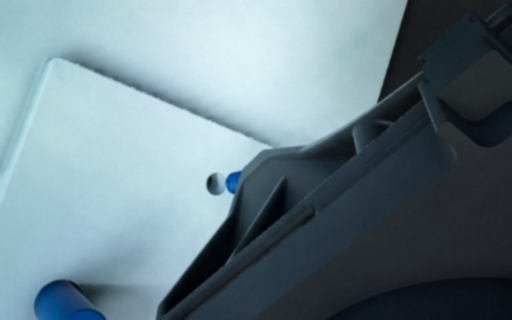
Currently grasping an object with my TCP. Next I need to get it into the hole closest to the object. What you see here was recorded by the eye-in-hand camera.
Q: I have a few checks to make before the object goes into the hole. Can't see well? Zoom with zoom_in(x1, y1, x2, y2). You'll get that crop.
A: zoom_in(160, 130, 260, 230)
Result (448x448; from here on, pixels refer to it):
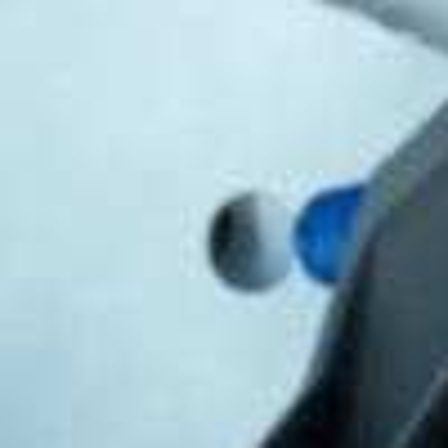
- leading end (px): [331, 238]
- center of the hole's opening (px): [255, 241]
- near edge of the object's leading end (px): [290, 231]
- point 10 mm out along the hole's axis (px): [306, 251]
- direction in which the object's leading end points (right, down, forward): [-0.58, 0.14, 0.80]
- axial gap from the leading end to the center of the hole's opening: 20 mm
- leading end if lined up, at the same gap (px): [364, 261]
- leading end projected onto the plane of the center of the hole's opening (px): [224, 220]

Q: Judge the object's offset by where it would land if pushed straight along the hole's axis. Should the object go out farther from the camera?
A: Yes

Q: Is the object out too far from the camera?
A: No

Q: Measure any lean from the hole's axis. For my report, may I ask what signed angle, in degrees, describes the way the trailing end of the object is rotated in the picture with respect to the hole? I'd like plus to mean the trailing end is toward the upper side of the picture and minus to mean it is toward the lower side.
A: +11.5°

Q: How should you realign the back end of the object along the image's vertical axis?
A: Tilt it down
